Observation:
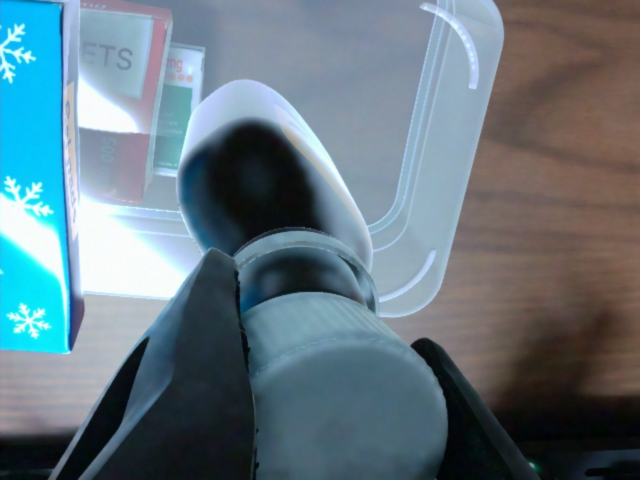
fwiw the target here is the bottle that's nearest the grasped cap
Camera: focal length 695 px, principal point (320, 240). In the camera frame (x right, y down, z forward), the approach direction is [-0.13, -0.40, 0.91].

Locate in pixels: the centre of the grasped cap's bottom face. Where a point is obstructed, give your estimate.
(298, 401)
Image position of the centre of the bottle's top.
(305, 356)
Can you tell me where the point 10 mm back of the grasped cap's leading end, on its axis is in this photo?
(324, 440)
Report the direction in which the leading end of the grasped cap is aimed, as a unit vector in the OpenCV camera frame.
[-0.34, -0.25, 0.91]
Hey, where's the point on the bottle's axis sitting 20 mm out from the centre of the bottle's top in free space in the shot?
(321, 436)
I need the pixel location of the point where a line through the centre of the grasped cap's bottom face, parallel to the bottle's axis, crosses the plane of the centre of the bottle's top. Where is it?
(285, 323)
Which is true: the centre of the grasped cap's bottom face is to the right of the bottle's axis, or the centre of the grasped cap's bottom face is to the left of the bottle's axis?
Left
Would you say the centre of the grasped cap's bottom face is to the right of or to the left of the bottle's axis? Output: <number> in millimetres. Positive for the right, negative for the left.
-2.2
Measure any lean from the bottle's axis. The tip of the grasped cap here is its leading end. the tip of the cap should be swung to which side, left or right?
right
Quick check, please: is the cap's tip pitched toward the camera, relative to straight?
No
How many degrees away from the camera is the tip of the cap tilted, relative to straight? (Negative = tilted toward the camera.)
5.7°
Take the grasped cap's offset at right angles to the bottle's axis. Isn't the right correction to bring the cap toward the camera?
No
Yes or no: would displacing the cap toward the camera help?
No
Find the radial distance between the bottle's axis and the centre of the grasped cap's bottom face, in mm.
7.1 mm
